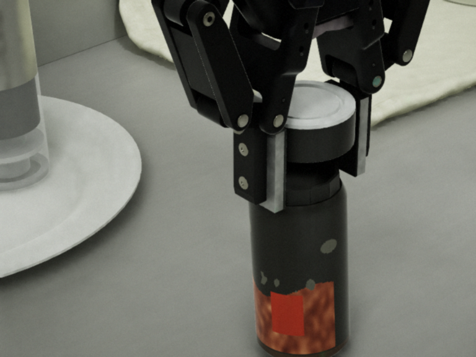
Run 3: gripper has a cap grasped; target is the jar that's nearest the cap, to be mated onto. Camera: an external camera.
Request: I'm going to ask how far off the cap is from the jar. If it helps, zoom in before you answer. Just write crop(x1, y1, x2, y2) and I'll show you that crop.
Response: crop(190, 80, 380, 270)
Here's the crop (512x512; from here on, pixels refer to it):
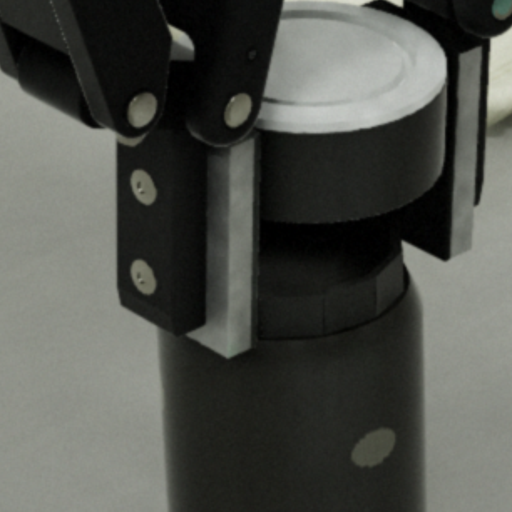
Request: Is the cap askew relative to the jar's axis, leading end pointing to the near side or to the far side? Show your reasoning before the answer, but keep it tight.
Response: If it were straight, the cap would be seen about 64° from end-on
It's seen about 62° from end-on
Its top leans 64 - 62 = 2° to the near side, so its leading end points to the far side
=> far side
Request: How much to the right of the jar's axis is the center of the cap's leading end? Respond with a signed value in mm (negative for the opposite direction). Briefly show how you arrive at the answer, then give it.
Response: Leading end at [305, 158], jar at [286, 242]
Gap along the axis ≈ 12.8 mm
Pushed straight on, it lands at [308, 233]
Its miss has a component of 23.0 px right
Scale that way ≈ 6.6 px/mm
Offset = 23.0 / 6.6 = 3.5 mm
=> 3.5
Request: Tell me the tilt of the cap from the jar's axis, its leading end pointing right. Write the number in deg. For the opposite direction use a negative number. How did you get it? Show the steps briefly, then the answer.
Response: Leading end at [305, 158]
10 mm back along its center line: [307, 98]
If it were straight, that would be at [303, 98]
The difference has a component of 3.4 px right
At about 6.71 px/mm, that's 3.4 / 6.71 = 0.5 mm
Its top leans asin(0.5 / 10) = 3° that way, so its leading end points left
=> -3
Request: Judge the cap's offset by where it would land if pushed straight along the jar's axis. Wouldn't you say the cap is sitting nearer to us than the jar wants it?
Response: No
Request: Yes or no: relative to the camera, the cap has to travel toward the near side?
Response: Yes
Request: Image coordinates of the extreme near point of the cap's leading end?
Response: [308, 224]
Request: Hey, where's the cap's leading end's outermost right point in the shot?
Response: [443, 158]
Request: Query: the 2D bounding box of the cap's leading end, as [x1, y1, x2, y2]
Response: [168, 96, 442, 223]
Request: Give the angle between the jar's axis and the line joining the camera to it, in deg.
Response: 63
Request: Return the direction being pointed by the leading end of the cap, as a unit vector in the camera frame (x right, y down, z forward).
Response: [0.01, 0.87, 0.49]
